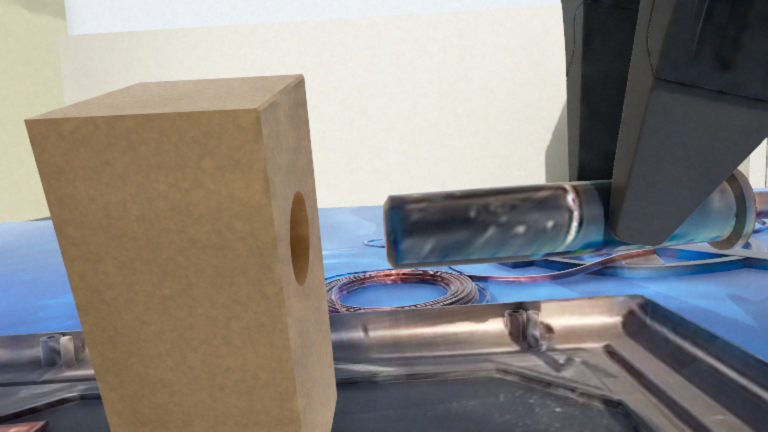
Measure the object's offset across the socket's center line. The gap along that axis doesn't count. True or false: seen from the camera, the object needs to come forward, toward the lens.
True
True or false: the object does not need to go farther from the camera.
True
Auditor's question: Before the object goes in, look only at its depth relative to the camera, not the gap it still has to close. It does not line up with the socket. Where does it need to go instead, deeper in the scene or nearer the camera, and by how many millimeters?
Nearer the camera, 1.8 mm
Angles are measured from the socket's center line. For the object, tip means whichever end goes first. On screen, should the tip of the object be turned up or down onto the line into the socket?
up
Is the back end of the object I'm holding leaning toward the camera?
No.
